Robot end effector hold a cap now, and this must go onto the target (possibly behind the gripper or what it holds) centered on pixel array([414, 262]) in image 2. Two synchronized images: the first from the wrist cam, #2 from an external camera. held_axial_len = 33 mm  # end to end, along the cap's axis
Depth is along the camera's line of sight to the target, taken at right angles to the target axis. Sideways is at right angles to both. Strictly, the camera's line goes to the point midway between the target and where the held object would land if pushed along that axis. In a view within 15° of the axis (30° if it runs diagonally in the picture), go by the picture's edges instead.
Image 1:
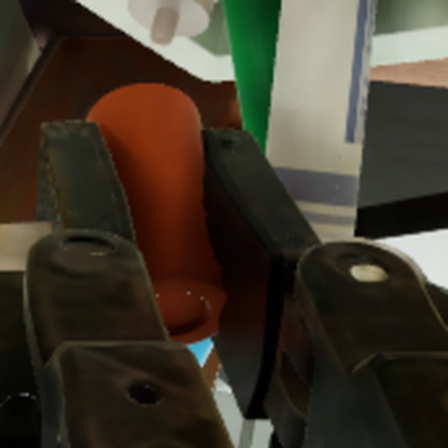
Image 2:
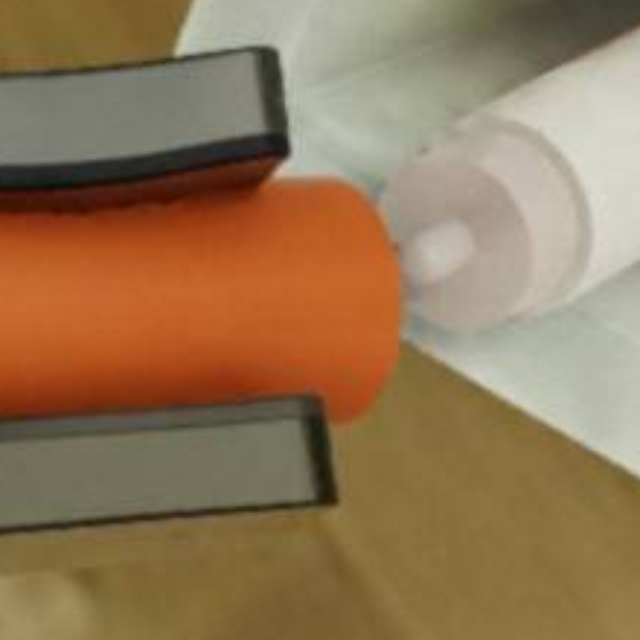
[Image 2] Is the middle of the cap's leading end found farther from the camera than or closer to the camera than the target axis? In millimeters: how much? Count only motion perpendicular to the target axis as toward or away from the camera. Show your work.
Image 2: leading end at [331, 301], target at [414, 262]
Image 1: leading end at [141, 123], target at [159, 45]
Let g be the gap along the axis, d the offset away from image 2's camera, and s the offset downward in image 2
s ≈ 0.0 mm
In image 2 it looks 5.8 mm out along the axis: 0.45 g + 0.89 d = 5.8
In image 1 it looks 11.2 mm out along the axis: 0.92 g - 0.39 d + 0.04 s = 11.2
Solving: g = 12.3 mm, d = 0.3 mm
Answer: Farther, 0.3 mm

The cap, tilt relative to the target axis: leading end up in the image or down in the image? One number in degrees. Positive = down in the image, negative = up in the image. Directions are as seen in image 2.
18

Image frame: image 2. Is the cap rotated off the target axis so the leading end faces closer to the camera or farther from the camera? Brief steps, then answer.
Leading end at [331, 301]
20 mm back along its center line: [60, 312]
If it were straight, that would be at [188, 367]
The difference has a component of 116.6 px farther from the camera
At about 14.39 px/mm, that's 116.6 / 14.39 = 8.1 mm
Its back end leans asin(8.1 / 20) = 24° that way, so its leading end points closer to the camera
Answer: Closer
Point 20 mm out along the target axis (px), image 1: [130, 174]
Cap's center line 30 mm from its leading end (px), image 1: [170, 295]
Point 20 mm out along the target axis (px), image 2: [281, 324]
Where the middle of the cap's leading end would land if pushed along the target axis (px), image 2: [411, 264]
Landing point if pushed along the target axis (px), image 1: [159, 44]
